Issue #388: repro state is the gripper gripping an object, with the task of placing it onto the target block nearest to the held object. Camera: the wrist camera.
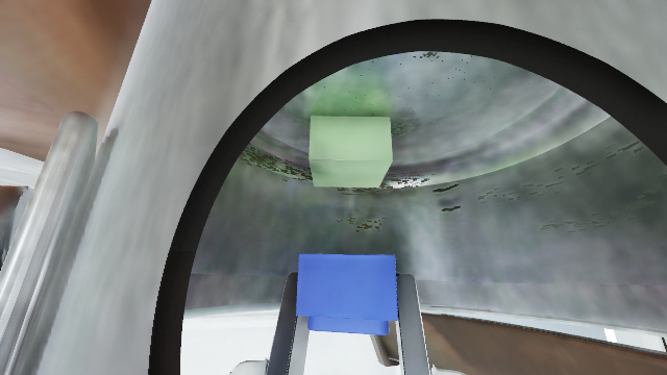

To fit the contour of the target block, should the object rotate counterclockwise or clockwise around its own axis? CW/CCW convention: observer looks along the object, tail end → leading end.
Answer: clockwise
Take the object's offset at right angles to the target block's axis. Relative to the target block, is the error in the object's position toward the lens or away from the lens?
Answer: Toward the lens
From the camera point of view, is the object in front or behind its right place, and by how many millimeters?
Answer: In front, 2 mm
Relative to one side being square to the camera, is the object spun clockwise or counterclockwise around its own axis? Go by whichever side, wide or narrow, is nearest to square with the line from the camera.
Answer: counterclockwise
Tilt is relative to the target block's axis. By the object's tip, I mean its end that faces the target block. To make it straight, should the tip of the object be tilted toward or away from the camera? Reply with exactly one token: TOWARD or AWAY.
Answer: AWAY
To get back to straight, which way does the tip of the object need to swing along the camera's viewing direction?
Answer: Away from the camera
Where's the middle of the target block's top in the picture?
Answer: (348, 175)
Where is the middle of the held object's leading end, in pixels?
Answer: (351, 255)
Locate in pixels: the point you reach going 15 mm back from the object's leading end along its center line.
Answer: (351, 298)
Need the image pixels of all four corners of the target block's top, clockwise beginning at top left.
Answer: (308, 159), (393, 160), (379, 188), (313, 187)
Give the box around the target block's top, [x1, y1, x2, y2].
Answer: [308, 159, 393, 188]
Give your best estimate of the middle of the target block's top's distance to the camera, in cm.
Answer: 11.6 cm
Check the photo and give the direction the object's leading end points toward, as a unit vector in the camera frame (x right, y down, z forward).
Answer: [0.02, -0.96, 0.28]
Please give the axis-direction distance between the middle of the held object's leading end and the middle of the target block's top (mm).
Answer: 34
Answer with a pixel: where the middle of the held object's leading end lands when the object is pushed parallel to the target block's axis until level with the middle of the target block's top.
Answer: (349, 174)
